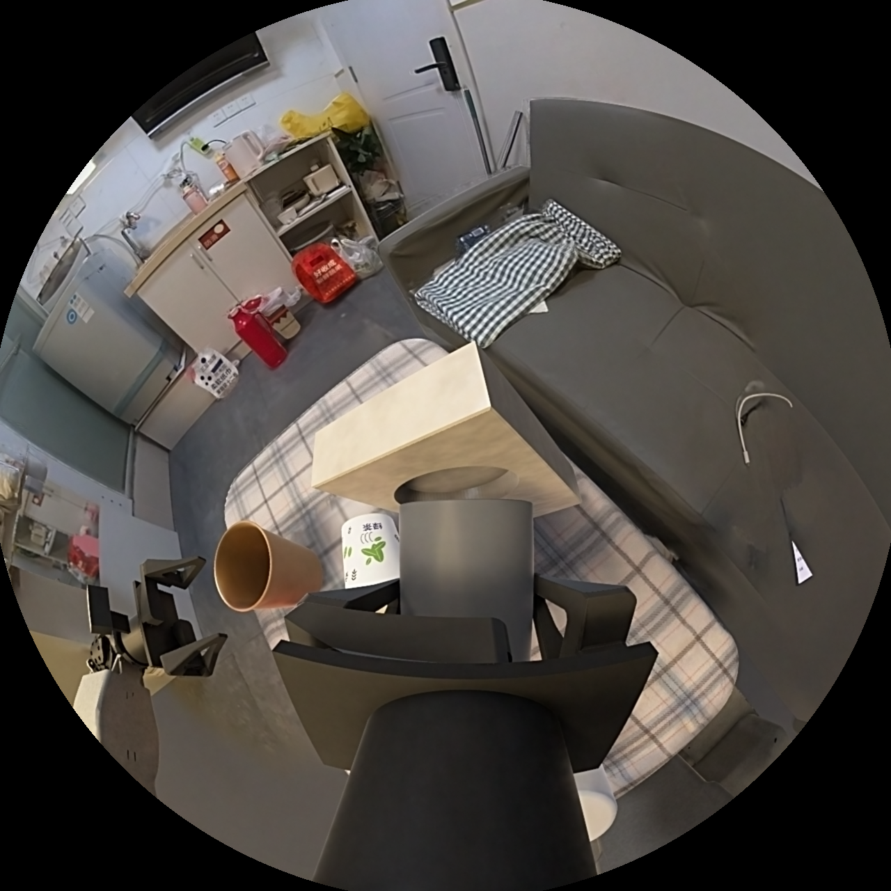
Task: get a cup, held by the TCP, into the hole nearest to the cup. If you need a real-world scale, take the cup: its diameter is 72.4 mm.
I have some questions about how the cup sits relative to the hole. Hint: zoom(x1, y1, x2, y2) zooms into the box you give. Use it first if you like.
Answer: zoom(330, 400, 620, 690)
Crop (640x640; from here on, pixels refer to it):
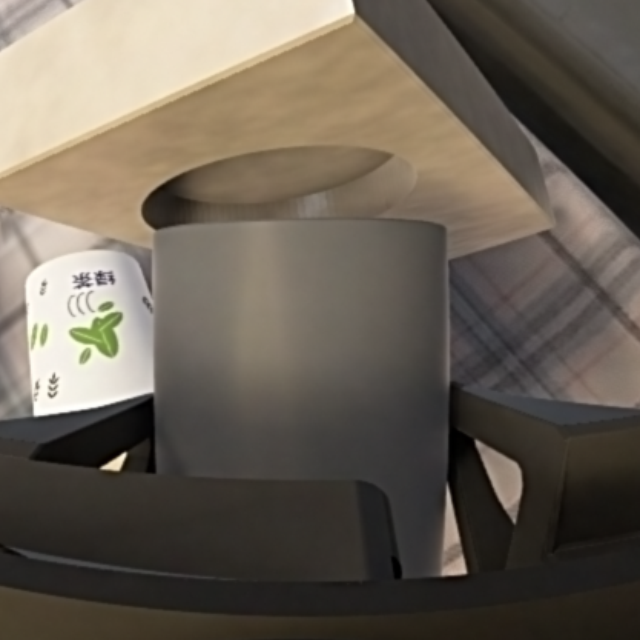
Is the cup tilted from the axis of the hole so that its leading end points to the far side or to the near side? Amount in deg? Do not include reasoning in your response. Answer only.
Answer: near side, 11 degrees
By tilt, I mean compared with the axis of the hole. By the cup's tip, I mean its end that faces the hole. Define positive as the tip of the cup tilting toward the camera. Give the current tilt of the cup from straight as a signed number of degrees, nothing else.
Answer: 11
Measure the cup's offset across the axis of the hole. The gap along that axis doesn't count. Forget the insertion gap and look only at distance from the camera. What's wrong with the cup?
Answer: Too close to the camera.
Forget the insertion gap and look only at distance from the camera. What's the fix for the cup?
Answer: Move it away from the camera.
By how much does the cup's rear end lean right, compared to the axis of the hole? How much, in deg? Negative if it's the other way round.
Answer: -7
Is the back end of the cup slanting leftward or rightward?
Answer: It slants leftward.
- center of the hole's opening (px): [280, 203]
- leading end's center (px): [299, 234]
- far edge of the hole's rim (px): [286, 241]
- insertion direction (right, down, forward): [-0.11, -0.88, 0.47]
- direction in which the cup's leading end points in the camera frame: [-0.01, -0.96, 0.29]
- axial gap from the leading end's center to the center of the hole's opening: 11.5 mm
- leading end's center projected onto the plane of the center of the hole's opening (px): [293, 191]
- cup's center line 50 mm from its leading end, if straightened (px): [327, 437]
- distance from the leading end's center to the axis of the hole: 8.8 mm
